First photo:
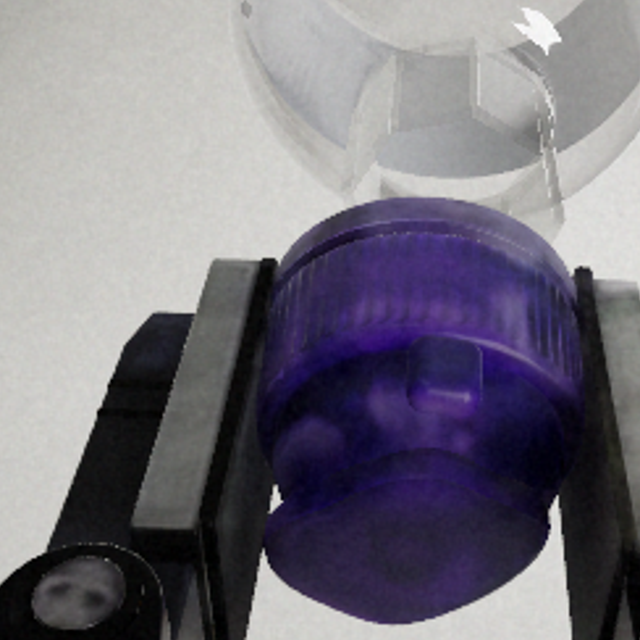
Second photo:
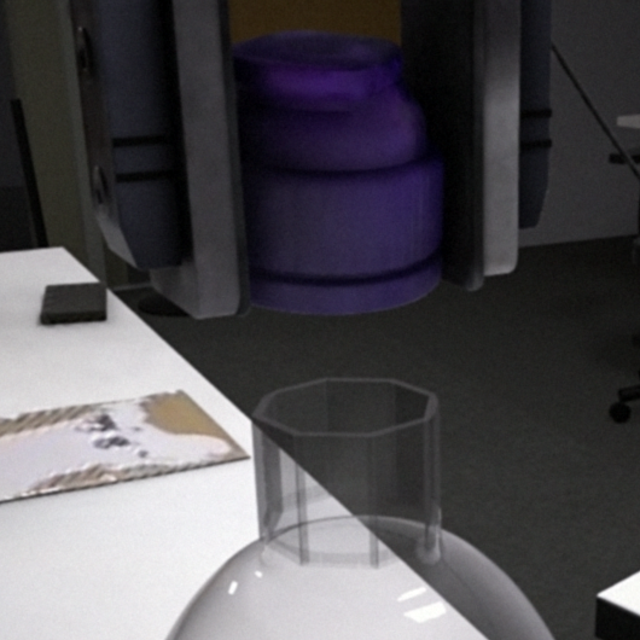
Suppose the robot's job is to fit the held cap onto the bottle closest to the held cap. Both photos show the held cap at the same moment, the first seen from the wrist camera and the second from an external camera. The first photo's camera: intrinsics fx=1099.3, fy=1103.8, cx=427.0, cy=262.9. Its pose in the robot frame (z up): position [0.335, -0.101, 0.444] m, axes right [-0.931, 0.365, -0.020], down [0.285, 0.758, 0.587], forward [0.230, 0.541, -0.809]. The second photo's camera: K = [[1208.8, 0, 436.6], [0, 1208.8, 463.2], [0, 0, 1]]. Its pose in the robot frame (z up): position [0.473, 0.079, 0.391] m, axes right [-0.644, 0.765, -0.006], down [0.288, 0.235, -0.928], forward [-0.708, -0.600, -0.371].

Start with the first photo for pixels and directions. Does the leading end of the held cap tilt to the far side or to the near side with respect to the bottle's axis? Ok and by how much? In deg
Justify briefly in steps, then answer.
If it were straight, the held cap would be seen about 39° from end-on
It's seen about 47° from end-on
Its rear end leans 47 - 39 = 8° to the far side, so its leading end points to the near side
Final answer: near side, 8°
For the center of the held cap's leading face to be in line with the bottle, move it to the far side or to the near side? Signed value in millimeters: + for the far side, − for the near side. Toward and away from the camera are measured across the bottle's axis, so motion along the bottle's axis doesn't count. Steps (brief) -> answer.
The first photo: leading end at x=423, y=313, bottle at x=453, y=208
The second photo: leading end at x=320, y=269, bottle at x=346, y=404
Let g be the gap along the axis, d the offset away from the first photo's camera, and s the offset to the right in the first photo
s ≈ -3.1 mm
In the first photo it looks 10.8 mm out along the axis: 0.55 g + 0.84 d + 0.02 s = 10.8
In the second photo it looks 17.9 mm out along the axis: 0.95 g - 0.3 d + 0.13 s = 17.9
Solving: g = 19.3 mm, d = 0.3 mm
Final answer: -0.3
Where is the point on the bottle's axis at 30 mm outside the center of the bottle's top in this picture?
x=453, y=380
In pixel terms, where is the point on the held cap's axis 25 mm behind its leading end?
x=414, y=523
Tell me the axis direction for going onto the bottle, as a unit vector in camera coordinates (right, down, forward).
[0.02, -0.59, 0.81]
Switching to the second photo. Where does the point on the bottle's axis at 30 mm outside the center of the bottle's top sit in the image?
x=338, y=187
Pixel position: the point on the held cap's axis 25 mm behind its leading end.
x=321, y=76
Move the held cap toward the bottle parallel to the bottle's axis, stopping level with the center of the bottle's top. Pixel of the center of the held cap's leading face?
x=326, y=408
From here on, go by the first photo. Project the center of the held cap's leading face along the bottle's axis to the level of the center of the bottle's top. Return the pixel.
x=427, y=209
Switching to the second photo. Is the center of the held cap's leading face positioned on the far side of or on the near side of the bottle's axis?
near side
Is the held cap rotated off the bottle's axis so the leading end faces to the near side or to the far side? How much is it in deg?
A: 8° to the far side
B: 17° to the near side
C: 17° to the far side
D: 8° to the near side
A
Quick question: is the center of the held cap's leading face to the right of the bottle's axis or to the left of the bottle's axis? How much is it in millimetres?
left, 2.8 mm
